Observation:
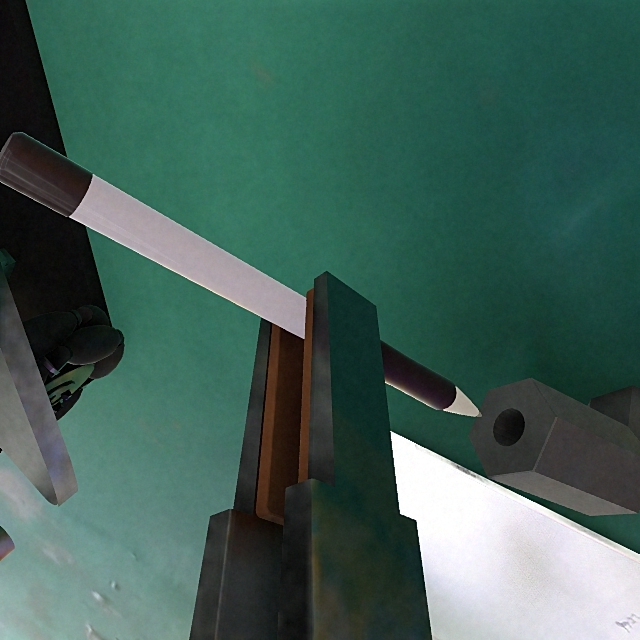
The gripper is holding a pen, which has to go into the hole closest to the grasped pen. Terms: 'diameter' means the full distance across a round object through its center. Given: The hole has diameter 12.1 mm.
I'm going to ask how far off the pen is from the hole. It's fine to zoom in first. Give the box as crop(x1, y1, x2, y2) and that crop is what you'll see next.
crop(350, 320, 540, 510)
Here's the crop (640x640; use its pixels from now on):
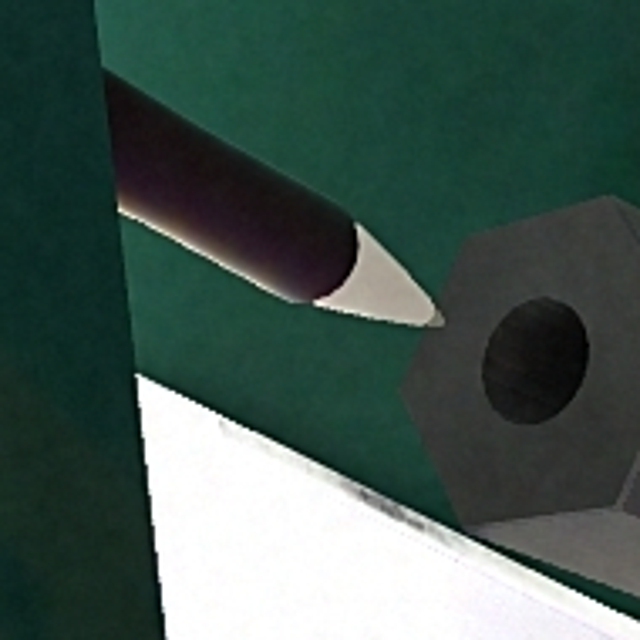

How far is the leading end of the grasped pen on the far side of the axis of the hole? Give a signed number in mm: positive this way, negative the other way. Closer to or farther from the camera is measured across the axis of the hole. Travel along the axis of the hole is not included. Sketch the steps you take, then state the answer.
Leading end at x=441, y=322, hole at x=534, y=360
Gap along the axis ≈ 12.3 mm
Pushed straight in, it lands at x=534, y=363
Its miss has a component of 1.4 px closer to the camera
Scale that way ≈ 8.43 px/mm
Offset = 1.4 / 8.43 = 0.2 mm
So: -0.2

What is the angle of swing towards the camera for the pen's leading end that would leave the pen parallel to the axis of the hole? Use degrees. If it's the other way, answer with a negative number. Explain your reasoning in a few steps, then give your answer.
If it were straight, the pen would be seen about 46° from end-on
It's seen about 34° from end-on
Its back end leans 46 - 34 = 12° closer to the camera, so its leading end points farther from the camera
So: 12

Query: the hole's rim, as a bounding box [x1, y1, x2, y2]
[482, 297, 588, 425]

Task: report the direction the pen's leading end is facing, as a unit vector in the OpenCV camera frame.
[0.70, 0.39, 0.60]

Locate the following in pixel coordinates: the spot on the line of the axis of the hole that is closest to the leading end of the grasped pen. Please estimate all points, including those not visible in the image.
x=441, y=319

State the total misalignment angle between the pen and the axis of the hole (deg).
13°
